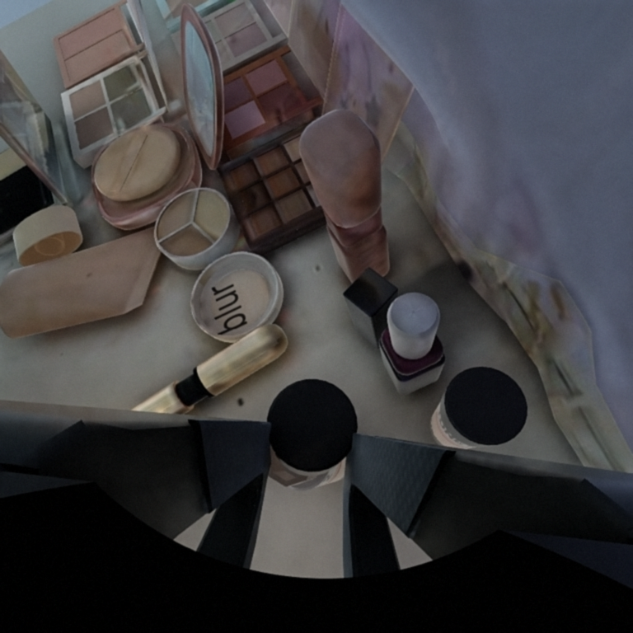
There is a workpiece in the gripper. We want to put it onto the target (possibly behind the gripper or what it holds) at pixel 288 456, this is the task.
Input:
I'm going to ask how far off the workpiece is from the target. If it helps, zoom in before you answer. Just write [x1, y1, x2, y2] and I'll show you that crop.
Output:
[250, 320, 430, 500]
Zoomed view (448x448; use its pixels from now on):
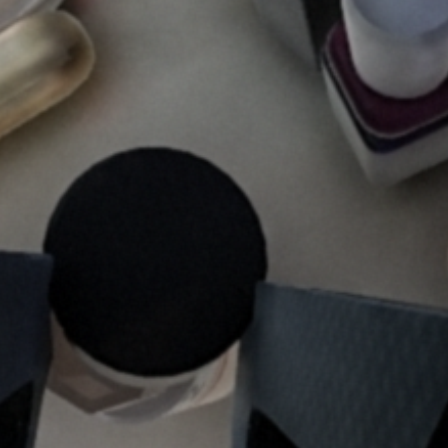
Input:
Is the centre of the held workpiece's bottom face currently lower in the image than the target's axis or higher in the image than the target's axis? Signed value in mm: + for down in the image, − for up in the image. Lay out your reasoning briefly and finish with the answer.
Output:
Leading end at (150, 283), target at (97, 340)
Gap along the axis ≈ 9.9 mm
Pushed straight on, it lands at (170, 289)
Its miss has a component of 50.6 px up in the image
Scale that way ≈ 9.49 px/mm
Offset = 50.6 / 9.49 = 5.3 mm
Final answer: -5.3
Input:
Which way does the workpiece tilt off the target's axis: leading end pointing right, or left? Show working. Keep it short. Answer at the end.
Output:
Leading end at (150, 283)
10 mm back along its center line: (153, 266)
If it were straight, that would be at (125, 276)
The difference has a component of 26.5 px right
At about 10.53 px/mm, that's 26.5 / 10.53 = 2.5 mm
Its rear end leans asin(2.5 / 10) = 14° that way, so its leading end points left
Final answer: Left
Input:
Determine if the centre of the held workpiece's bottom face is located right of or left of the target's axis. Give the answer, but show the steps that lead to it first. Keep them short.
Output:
Leading end at (150, 283), target at (97, 340)
Gap along the axis ≈ 9.9 mm
Pushed straight on, it lands at (170, 289)
Its miss has a component of 72.4 px right
Scale that way ≈ 8.74 px/mm
Offset = 72.4 / 8.74 = 8.3 mm
Final answer: Right
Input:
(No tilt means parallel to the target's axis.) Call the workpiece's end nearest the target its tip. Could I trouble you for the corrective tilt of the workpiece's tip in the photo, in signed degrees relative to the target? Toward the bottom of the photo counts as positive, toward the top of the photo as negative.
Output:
-5°
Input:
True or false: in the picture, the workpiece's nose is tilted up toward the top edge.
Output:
False
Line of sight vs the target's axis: 16°
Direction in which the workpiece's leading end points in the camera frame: [-0.04, 0.43, 0.90]
